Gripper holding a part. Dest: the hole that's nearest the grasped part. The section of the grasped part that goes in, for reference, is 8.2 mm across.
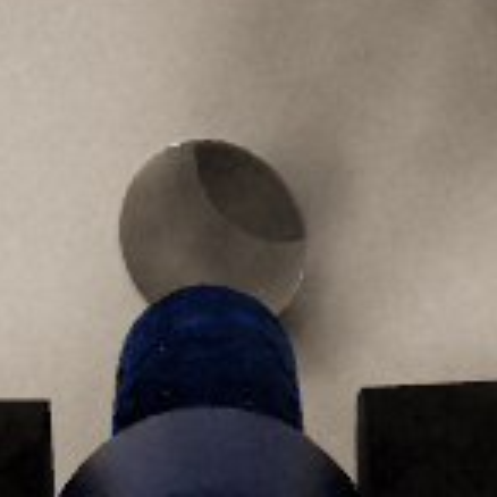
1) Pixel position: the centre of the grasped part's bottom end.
(206, 371)
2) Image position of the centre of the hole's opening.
(211, 238)
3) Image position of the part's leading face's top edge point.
(206, 278)
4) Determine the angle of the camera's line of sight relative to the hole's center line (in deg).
23°
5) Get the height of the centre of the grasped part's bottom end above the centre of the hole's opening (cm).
0.33 cm
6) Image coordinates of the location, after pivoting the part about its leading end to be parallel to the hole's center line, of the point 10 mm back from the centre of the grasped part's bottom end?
(145, 460)
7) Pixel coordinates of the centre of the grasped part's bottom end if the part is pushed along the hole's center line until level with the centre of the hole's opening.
(224, 345)
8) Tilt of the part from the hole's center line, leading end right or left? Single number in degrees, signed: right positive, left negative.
-15
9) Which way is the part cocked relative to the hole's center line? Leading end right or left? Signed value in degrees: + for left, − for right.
15
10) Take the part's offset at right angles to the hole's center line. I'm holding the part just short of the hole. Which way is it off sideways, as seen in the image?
Right.
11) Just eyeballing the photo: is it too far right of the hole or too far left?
It's too far right.
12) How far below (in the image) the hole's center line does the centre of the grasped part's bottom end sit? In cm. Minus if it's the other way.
0.49
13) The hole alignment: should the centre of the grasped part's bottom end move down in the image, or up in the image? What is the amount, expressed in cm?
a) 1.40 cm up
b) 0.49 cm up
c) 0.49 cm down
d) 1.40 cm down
b
